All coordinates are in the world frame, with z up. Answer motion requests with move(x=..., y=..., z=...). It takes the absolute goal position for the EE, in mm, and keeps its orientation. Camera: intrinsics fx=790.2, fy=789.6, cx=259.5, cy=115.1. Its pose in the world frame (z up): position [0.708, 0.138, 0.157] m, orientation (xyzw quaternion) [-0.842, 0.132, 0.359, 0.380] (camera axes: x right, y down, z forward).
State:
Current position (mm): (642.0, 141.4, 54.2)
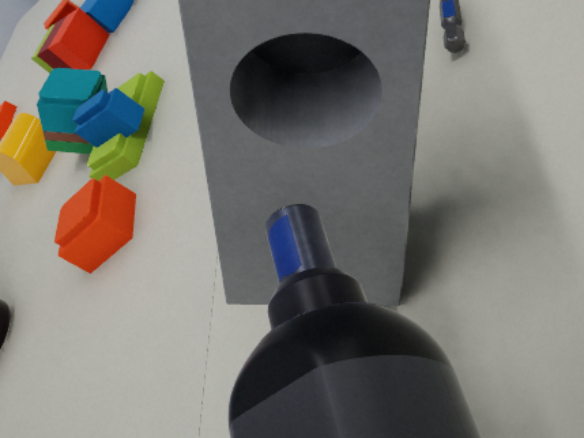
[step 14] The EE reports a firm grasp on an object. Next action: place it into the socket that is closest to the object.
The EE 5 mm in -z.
move(x=642.0, y=141.4, z=49.2)

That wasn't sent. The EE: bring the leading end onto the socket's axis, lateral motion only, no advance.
move(x=643.7, y=141.4, z=52.9)
